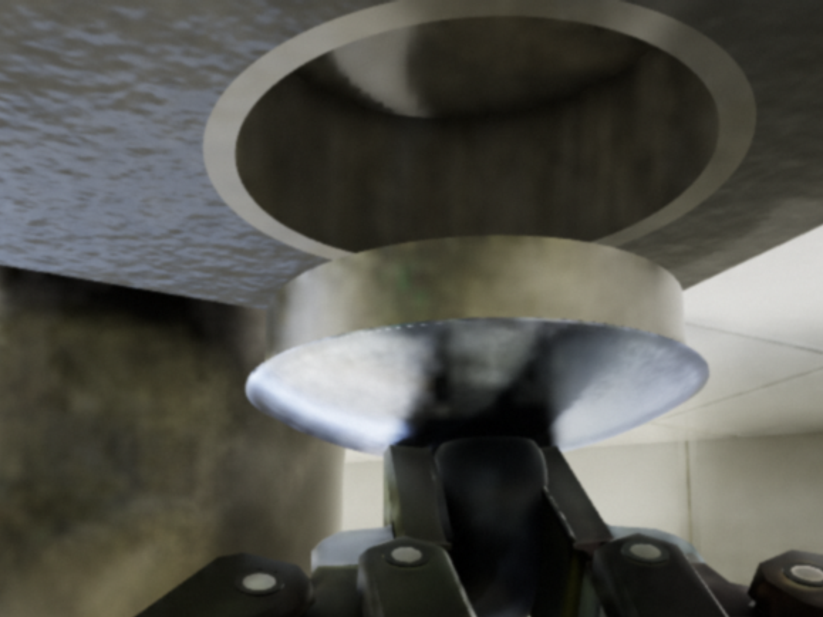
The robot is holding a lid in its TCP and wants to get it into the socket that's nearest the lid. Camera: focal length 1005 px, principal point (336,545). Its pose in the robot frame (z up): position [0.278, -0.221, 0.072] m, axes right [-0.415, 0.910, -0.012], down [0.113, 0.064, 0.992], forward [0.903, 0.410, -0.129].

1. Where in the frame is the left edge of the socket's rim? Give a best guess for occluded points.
(240,180)

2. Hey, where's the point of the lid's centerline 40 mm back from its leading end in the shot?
(471,557)

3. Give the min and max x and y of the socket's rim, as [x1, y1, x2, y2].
[235, 16, 719, 263]

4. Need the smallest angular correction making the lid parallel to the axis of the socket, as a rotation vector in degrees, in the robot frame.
[1, -1, 0]

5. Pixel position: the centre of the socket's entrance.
(469,168)

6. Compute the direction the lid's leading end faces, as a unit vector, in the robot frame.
[-0.01, -0.02, -1.00]

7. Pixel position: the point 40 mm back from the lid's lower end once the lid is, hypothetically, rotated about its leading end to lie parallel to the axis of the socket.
(470,556)

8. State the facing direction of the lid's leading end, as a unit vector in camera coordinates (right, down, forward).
[0.00, -0.99, 0.11]

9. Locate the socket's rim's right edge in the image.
(713,155)

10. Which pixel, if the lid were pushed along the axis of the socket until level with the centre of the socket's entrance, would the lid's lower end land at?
(468,193)

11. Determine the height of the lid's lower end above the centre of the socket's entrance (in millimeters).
22 mm

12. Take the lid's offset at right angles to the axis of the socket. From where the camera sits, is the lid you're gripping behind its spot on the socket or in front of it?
Behind

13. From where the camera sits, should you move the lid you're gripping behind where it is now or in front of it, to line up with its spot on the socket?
In front

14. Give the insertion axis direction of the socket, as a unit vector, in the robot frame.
[0.00, 0.00, -1.00]

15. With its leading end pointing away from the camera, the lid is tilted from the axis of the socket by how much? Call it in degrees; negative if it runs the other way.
-1

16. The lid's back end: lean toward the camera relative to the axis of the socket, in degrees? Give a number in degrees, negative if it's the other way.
-1

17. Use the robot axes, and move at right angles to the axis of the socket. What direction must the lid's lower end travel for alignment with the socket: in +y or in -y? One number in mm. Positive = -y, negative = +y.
4

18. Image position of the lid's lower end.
(469,320)
